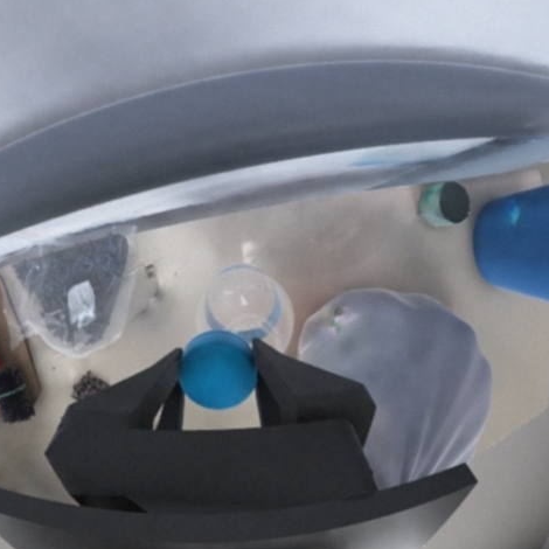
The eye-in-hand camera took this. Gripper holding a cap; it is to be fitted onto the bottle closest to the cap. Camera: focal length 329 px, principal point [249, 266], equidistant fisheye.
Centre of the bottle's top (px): [251, 353]
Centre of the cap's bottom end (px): [218, 363]
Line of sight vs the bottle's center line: 19°
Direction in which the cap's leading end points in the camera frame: [-0.06, -0.16, 0.99]
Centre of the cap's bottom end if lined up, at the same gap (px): [252, 355]
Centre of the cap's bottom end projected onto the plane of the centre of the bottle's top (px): [218, 361]

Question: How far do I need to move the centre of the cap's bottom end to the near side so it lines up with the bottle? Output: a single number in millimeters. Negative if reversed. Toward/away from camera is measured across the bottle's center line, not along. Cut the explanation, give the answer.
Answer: +3.3

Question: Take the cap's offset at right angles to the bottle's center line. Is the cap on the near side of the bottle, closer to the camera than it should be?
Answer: No
